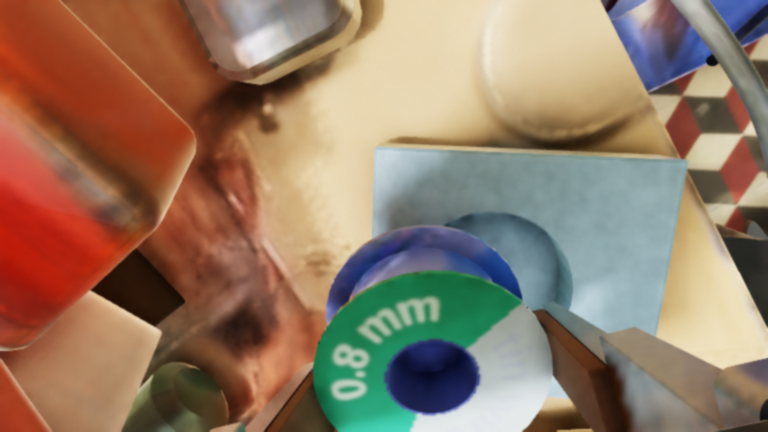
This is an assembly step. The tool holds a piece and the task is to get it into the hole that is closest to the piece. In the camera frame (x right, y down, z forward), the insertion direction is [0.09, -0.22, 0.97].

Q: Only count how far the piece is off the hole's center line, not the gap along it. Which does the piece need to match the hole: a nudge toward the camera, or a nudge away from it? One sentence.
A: It needs a nudge away from the camera.
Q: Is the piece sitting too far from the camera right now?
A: No
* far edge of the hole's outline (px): (500, 364)
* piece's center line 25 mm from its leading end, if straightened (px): (423, 358)
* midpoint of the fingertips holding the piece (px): (434, 363)
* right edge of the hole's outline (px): (572, 278)
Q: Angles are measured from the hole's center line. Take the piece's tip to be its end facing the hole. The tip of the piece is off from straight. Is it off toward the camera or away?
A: toward
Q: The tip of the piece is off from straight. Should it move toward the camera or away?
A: away
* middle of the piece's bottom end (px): (423, 313)
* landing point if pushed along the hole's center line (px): (424, 275)
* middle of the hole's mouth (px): (488, 291)
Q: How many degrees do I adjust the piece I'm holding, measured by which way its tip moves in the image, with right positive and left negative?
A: 3.0°
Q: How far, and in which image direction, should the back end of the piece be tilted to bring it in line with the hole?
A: 3.0° to the left
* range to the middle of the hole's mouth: 17.2 cm
